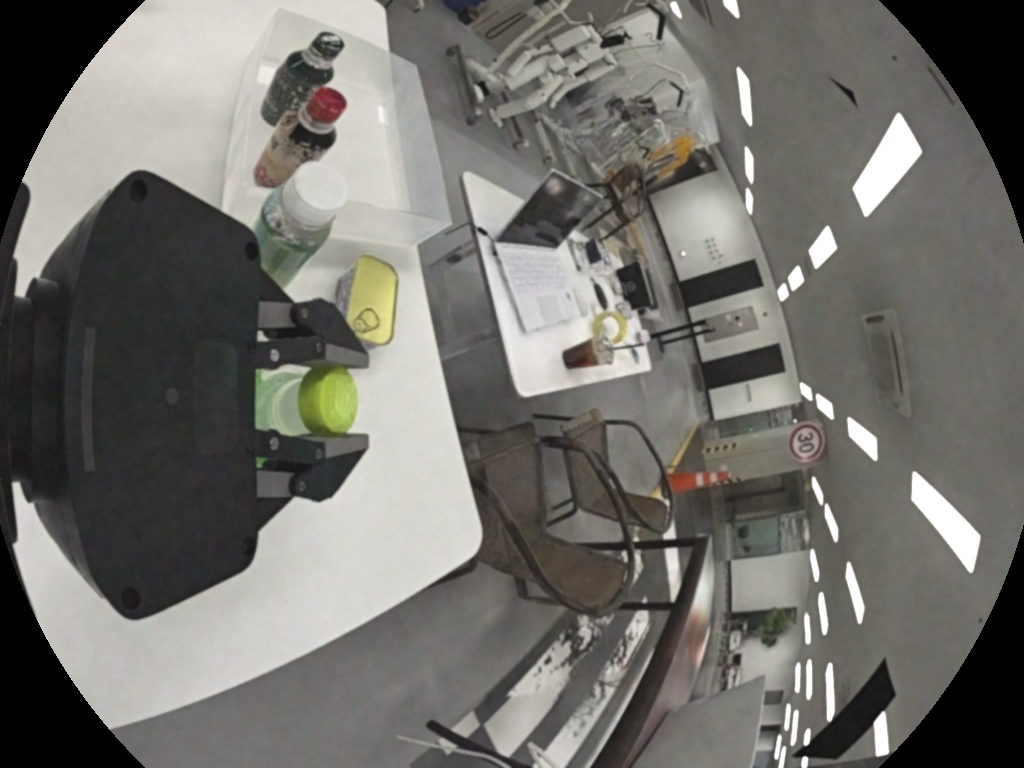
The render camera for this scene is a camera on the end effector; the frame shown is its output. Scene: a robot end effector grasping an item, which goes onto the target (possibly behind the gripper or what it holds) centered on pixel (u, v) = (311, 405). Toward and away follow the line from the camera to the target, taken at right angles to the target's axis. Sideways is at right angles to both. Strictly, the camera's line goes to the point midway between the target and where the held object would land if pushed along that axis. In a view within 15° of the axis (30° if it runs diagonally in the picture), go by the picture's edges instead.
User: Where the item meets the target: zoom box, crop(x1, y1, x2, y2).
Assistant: crop(250, 340, 380, 470)
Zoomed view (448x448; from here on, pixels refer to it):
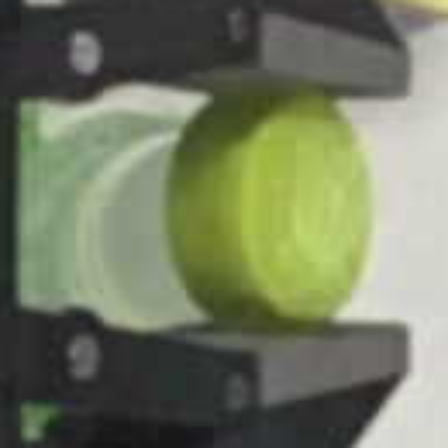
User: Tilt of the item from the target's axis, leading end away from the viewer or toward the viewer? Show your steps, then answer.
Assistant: Leading end at (242, 209)
10 mm back along its center line: (303, 208)
If it were straight, that would be at (274, 194)
The difference has a component of 26.2 px away from the viewer
At about 7.06 px/mm, that's 26.2 / 7.06 = 3.7 mm
Its back end leans asin(3.7 / 10) = 22° that way, so its leading end points toward the viewer
Final answer: Toward
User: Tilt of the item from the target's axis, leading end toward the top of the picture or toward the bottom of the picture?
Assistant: Up
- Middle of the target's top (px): (211, 227)
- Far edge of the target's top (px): (286, 191)
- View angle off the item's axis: 51°
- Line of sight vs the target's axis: 24°
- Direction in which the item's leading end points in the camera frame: [-0.99, 0.03, 0.15]
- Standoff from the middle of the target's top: 11.8 mm
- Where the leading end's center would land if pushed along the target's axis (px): (209, 225)
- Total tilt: 29°
